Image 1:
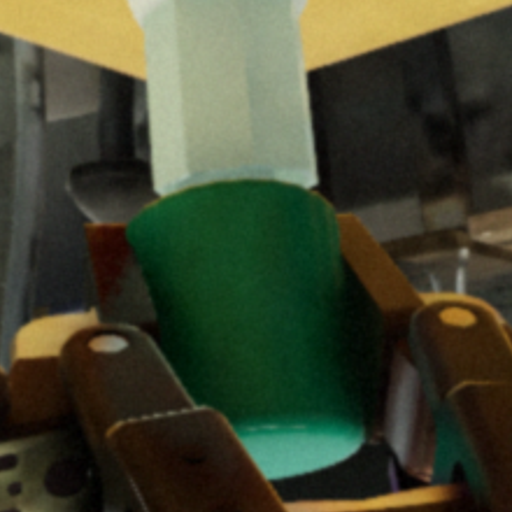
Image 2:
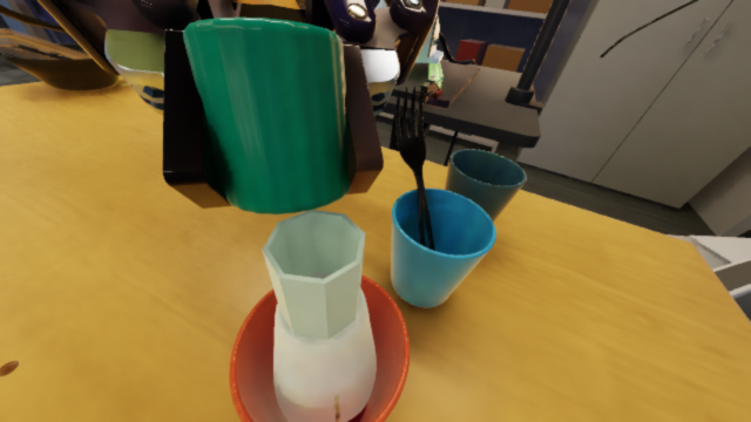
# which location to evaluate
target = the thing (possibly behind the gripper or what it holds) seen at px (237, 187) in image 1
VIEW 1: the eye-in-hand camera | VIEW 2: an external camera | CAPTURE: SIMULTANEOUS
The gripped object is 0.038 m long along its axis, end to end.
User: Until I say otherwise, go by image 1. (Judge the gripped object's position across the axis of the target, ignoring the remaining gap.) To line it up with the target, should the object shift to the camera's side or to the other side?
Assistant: the other side
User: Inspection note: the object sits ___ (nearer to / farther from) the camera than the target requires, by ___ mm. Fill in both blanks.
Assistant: Nearer to, 13.3 mm
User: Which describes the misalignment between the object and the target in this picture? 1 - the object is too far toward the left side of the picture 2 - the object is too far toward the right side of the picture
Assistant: 1
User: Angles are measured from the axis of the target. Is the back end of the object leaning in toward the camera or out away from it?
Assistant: toward
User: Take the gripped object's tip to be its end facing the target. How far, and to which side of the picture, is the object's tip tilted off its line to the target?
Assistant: 1.7° to the left
